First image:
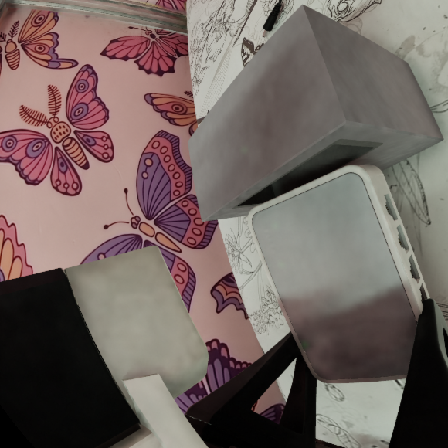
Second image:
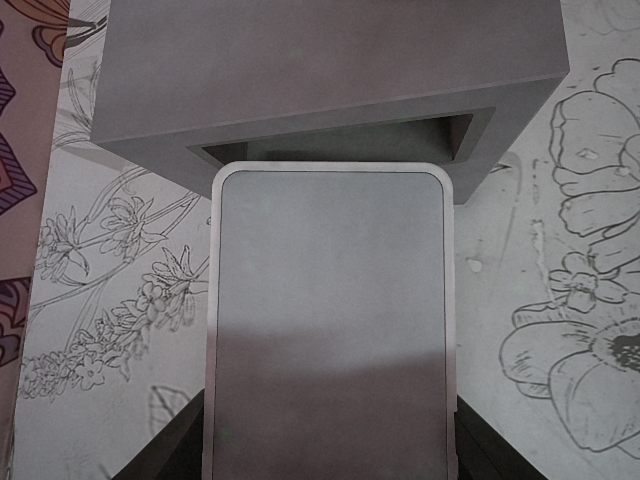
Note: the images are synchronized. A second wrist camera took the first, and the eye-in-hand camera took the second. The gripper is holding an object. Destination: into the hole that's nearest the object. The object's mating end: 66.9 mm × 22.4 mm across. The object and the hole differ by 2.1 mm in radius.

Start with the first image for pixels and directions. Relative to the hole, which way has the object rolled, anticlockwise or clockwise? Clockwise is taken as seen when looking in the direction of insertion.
clockwise
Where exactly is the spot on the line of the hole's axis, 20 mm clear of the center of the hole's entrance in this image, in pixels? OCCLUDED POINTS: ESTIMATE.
(311, 222)
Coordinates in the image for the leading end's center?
(306, 187)
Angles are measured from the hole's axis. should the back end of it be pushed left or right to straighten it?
left
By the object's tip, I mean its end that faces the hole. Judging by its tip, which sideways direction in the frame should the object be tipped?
Right
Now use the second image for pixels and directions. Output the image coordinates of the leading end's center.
(331, 172)
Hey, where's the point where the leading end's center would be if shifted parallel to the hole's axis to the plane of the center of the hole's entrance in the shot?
(331, 163)
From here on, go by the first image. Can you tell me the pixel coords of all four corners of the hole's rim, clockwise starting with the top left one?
(237, 206), (333, 144), (376, 147), (277, 201)
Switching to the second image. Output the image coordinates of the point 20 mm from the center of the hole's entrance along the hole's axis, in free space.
(331, 220)
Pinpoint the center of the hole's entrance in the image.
(332, 155)
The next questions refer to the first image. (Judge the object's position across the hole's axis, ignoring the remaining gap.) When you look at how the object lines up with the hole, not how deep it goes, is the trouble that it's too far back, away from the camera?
Yes
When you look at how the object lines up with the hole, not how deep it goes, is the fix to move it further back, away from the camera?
No
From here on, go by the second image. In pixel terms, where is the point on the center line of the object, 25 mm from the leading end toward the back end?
(330, 252)
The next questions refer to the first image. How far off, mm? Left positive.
-2.9 mm
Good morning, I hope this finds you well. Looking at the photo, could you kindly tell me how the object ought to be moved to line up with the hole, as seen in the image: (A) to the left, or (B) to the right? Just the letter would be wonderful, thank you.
A
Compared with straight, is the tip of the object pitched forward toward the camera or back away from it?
The tip is pitched forward toward the camera.
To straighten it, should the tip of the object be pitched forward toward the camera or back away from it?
The tip should be pitched back away from the camera.
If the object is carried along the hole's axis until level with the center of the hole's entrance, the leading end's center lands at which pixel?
(305, 180)
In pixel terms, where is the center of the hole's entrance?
(298, 180)
